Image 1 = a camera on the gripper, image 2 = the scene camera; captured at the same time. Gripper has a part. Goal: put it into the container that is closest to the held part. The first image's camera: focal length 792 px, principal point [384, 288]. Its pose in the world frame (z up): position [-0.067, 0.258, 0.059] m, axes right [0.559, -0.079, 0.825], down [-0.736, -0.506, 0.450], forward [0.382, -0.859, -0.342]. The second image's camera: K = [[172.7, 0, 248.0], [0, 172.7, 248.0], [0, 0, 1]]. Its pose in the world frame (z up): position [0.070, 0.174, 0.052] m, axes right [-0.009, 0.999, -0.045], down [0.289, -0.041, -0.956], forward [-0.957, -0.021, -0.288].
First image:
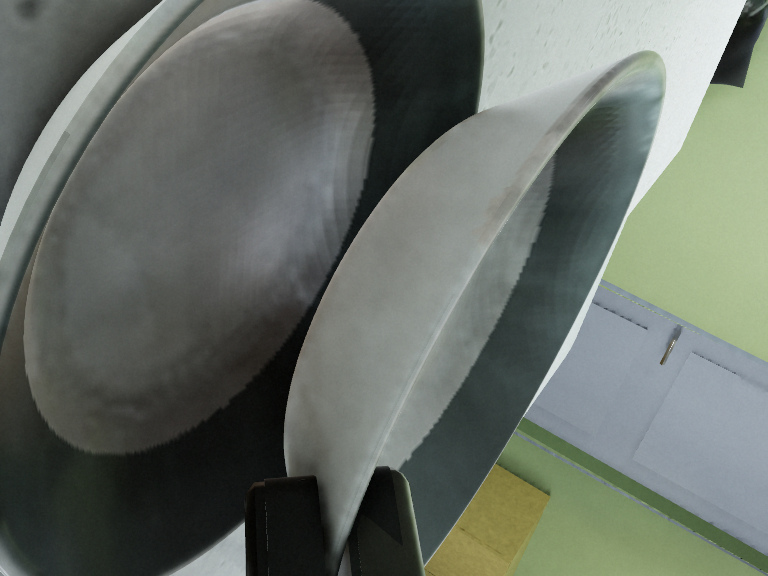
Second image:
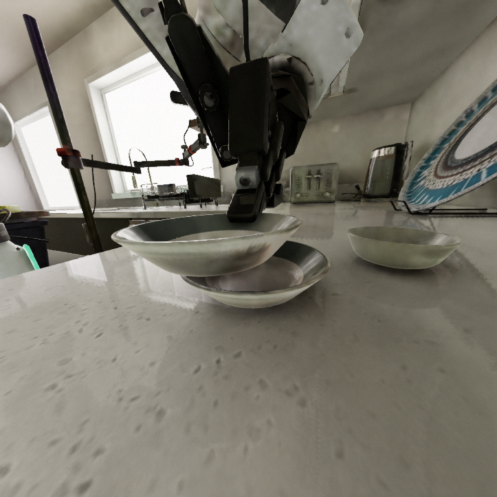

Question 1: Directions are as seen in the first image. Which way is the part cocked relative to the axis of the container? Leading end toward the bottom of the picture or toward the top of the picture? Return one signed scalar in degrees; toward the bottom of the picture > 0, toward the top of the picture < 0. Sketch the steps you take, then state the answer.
Leading end at [397, 295]
20 mm back along its center line: [514, 359]
If it were straight, that would be at [514, 359]
The difference has a component of 0.4 px toward the bottom of the picture
At about 7.04 px/mm, that's 0.4 / 7.04 = 0.1 mm
Its tail end leans asin(0.1 / 20) = 0° that way
Answer: 0
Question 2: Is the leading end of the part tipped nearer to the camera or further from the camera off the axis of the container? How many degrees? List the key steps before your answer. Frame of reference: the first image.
If it were straight, the part would be seen about 71° from end-on
It's seen about 72° from end-on
Its tail end leans 72 - 71 = 1° further from the camera, so its leading end points nearer to the camera
Answer: nearer, 1°
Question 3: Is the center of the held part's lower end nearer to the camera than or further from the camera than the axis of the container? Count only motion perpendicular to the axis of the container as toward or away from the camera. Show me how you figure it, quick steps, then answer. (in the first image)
The first image: leading end at [397, 295], container at [299, 275]
The second image: leading end at [219, 256], container at [253, 255]
Let g be the gap along the axis, d the offset away from the first image's camera, and s the offset downward in the first image
s ≈ -4.1 mm
In the first image it looks 14.2 mm out along the axis: 0.9 g + 0.43 d + 0.01 s = 14.2
In the second image it looks -19.2 mm across the axis (right is positive): -0.92 d - 0.4 s = -19.2
Solving: g = 5.0 mm, d = 22.7 mm
Answer: further
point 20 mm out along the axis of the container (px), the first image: [434, 351]
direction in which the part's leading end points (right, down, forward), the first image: [-0.83, -0.45, 0.34]
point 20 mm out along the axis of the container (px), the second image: [252, 224]
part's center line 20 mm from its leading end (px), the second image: [215, 220]
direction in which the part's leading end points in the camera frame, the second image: [0.05, 0.96, 0.29]
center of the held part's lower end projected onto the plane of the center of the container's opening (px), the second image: [220, 264]
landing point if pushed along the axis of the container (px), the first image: [370, 281]
